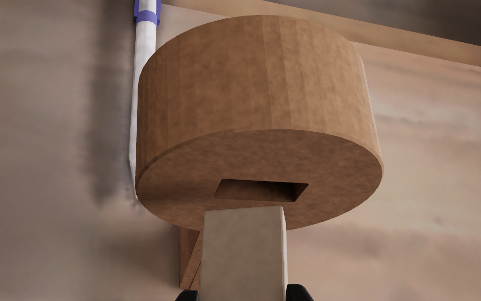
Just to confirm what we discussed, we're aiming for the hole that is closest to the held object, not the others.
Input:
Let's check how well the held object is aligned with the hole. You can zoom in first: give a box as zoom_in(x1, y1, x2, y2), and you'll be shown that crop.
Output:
zoom_in(130, 81, 350, 301)
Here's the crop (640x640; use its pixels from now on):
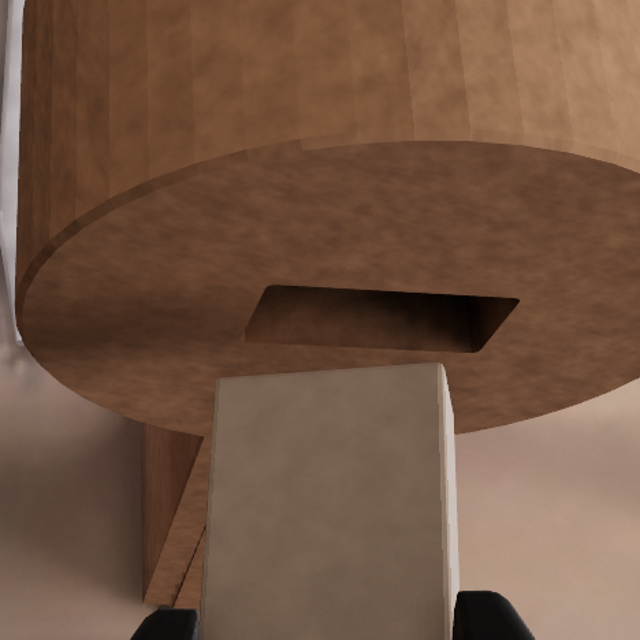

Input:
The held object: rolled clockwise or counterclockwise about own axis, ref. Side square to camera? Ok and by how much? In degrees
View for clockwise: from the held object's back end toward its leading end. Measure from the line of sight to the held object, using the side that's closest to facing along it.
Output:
9° counterclockwise

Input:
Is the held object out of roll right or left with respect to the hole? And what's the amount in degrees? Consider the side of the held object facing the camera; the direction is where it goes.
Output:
23° left

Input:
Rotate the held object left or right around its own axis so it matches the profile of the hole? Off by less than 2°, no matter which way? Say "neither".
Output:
Right

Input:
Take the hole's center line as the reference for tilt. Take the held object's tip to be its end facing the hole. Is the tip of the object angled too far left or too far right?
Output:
Too far right

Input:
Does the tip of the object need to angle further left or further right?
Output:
Further left

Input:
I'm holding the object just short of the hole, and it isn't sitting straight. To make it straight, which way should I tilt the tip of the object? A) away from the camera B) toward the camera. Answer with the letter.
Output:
B

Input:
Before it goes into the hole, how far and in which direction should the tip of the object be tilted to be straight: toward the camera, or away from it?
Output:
10° toward the camera

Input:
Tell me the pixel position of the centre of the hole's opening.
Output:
(378, 320)

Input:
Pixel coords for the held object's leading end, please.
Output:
(335, 394)

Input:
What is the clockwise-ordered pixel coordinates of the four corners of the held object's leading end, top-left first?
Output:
(214, 375), (443, 359), (453, 413), (234, 428)

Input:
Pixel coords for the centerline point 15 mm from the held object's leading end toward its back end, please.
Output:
(332, 568)

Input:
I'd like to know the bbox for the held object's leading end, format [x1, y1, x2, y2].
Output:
[214, 359, 453, 428]

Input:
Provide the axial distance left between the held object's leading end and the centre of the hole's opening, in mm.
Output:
6.4

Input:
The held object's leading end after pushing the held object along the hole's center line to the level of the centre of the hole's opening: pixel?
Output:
(330, 321)

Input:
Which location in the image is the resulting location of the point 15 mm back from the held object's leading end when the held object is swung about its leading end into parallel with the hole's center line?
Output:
(348, 580)

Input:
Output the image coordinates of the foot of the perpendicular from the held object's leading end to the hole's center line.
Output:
(384, 393)
